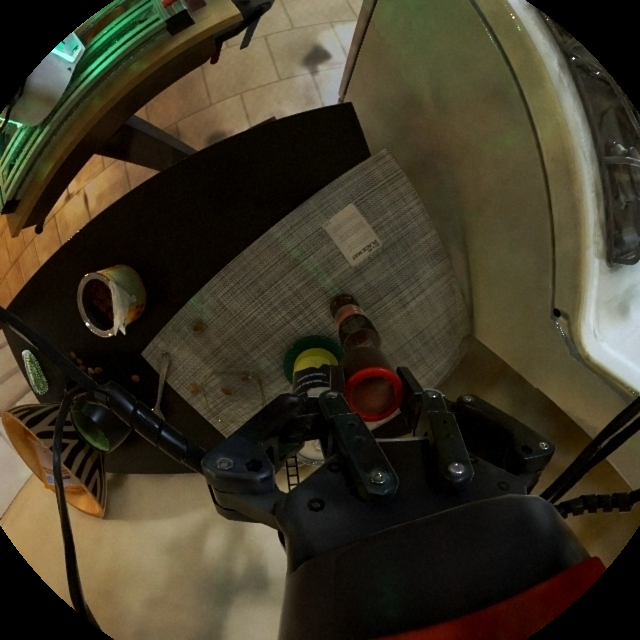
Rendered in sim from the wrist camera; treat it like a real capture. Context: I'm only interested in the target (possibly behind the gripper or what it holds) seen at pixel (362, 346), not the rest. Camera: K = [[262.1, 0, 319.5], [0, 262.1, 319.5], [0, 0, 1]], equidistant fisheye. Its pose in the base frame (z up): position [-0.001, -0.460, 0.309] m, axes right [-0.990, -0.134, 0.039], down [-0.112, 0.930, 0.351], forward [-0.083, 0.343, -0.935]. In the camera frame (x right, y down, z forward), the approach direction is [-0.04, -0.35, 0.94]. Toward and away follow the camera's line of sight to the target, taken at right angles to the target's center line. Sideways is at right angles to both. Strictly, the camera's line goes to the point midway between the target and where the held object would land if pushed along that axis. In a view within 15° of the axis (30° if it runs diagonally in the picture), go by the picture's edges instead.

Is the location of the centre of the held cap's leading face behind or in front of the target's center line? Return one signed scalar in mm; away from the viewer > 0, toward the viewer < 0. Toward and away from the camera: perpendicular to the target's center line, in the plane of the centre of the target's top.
2.2
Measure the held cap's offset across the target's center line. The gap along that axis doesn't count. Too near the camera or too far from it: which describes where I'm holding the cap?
Too far from it.
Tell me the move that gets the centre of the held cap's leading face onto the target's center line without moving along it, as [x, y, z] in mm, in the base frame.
[-3.6, -4.6, 0.0]
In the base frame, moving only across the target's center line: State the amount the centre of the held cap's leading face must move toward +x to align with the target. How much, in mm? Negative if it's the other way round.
-3.6
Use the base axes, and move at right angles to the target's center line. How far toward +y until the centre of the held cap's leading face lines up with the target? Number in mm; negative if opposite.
-4.6
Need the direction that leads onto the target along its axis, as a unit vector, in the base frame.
[0.00, 0.00, -1.00]
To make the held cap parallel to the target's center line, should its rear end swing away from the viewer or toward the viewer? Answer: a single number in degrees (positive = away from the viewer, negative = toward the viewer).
8
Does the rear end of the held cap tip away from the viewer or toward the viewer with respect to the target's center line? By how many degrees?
Toward, 8°
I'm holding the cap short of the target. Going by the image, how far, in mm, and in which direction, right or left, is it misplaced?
5.4 mm, left
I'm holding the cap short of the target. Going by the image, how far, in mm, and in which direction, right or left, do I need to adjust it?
5.4 mm, right
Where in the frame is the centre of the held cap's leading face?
[364, 371]
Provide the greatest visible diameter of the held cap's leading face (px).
54 px
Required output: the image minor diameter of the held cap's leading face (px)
48 px
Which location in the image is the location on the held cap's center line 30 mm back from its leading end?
[370, 392]
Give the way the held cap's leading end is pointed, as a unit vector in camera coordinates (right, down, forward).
[0.04, -0.24, 0.97]
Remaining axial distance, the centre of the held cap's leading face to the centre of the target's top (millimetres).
32.0 mm
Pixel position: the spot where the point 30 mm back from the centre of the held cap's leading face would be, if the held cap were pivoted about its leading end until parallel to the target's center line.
[373, 397]
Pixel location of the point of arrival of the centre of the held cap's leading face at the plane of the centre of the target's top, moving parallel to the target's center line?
[357, 351]
